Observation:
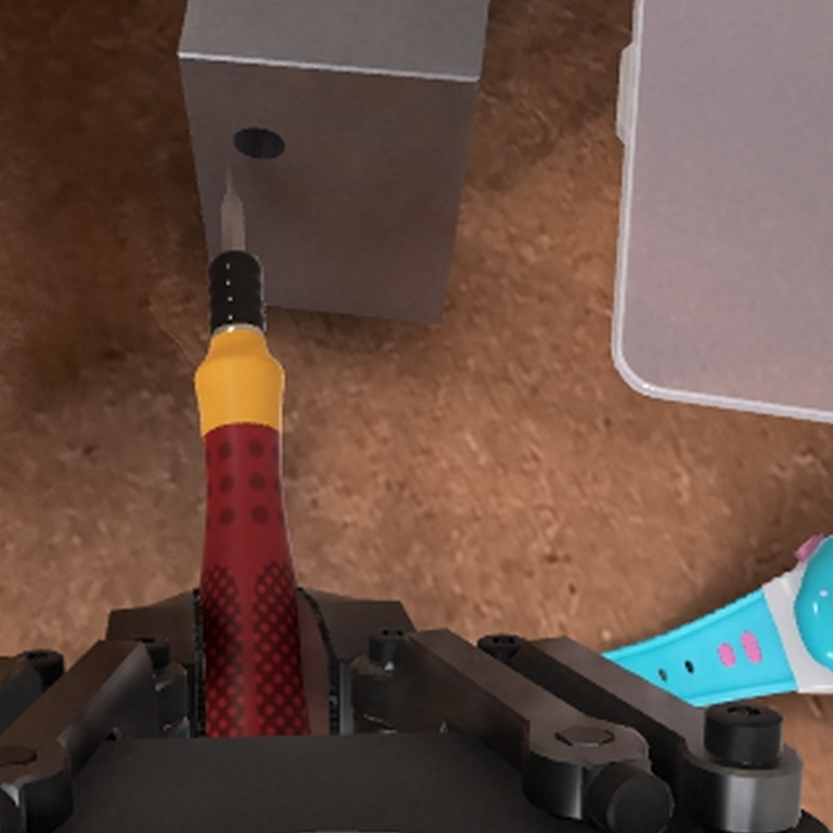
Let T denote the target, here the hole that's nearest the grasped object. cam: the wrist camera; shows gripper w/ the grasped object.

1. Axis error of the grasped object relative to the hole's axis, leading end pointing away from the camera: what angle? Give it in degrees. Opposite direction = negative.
1
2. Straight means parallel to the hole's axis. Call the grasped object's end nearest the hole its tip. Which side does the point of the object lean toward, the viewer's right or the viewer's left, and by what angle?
The viewer's left, 11°
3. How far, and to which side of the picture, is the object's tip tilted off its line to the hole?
11° to the left
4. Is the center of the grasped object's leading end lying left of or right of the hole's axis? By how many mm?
5 mm left
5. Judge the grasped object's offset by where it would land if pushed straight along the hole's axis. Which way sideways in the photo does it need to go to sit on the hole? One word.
right
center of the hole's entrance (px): (259, 143)
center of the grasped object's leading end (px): (230, 165)
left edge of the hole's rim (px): (232, 138)
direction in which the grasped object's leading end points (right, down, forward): [-0.03, -0.94, 0.35]
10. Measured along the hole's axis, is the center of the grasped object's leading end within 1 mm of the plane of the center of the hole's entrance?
no
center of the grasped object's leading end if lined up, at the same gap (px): (254, 169)
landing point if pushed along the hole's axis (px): (234, 140)
